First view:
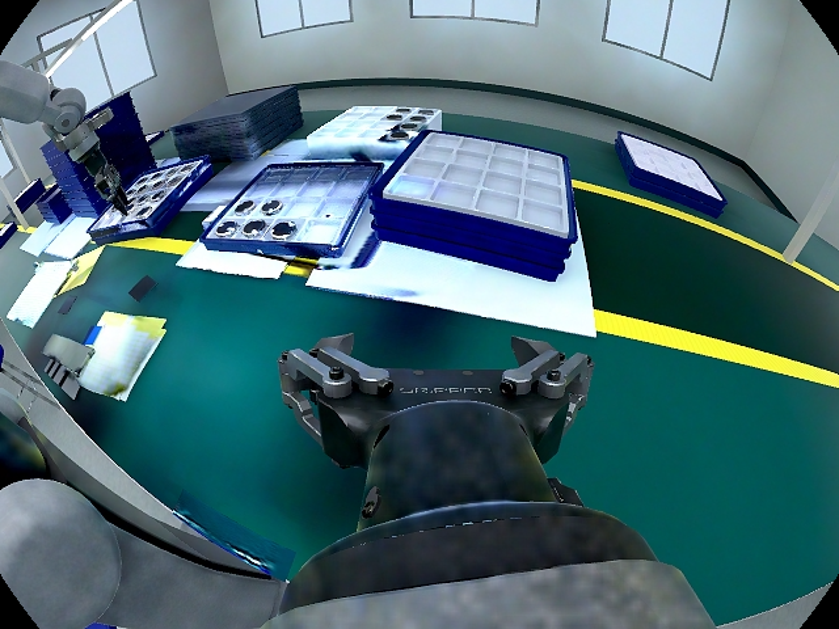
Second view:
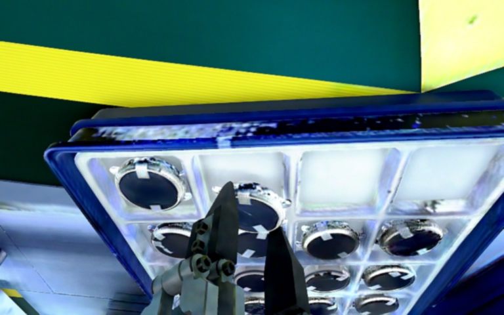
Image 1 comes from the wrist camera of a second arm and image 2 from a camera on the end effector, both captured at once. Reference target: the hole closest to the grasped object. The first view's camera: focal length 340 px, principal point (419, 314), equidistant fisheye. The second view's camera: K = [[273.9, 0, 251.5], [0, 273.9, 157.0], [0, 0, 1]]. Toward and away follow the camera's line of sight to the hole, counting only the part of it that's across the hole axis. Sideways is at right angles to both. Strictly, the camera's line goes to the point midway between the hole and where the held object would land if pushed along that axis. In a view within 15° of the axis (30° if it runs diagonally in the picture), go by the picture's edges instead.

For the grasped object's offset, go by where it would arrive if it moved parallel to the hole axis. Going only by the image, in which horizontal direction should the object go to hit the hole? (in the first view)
Leftward
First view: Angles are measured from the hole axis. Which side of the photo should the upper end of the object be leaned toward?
The left.
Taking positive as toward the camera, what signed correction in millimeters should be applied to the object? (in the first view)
+9.8 mm
